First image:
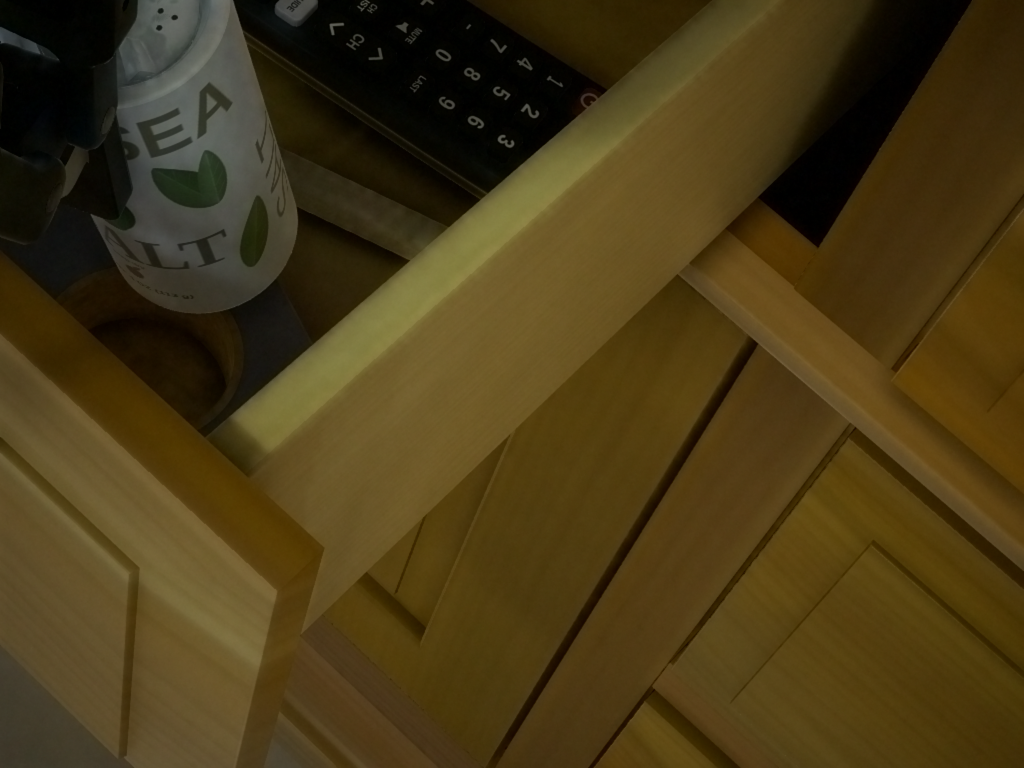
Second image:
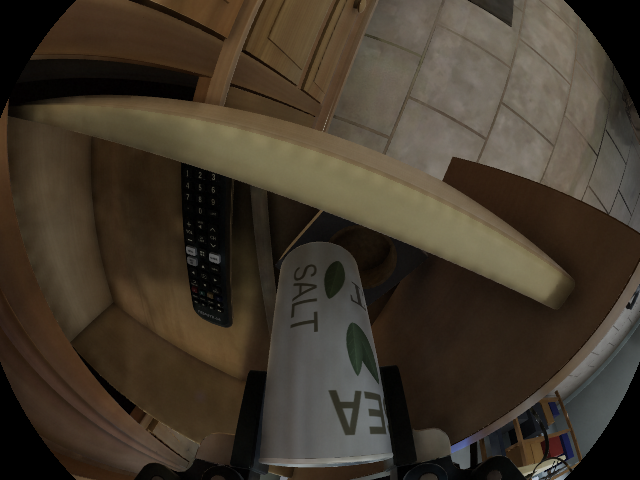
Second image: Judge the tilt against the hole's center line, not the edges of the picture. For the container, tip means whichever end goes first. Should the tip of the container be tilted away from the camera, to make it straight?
Yes
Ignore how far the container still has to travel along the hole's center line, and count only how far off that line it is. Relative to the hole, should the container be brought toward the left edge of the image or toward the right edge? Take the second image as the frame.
It should be brought toward the right edge.
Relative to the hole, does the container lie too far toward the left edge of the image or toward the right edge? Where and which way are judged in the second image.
It lies too far toward the left edge.
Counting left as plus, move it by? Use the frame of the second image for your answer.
-21.4 mm
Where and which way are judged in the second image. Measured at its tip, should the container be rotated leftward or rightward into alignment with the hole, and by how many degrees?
Rightward, 13°
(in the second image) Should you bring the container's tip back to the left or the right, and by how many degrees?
The right, 13°
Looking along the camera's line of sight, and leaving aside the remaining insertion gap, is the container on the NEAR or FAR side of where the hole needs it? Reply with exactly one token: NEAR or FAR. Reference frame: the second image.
NEAR
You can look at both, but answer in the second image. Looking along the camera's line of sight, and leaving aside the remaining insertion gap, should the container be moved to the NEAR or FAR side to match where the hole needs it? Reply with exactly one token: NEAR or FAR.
FAR
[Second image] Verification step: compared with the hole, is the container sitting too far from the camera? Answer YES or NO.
NO
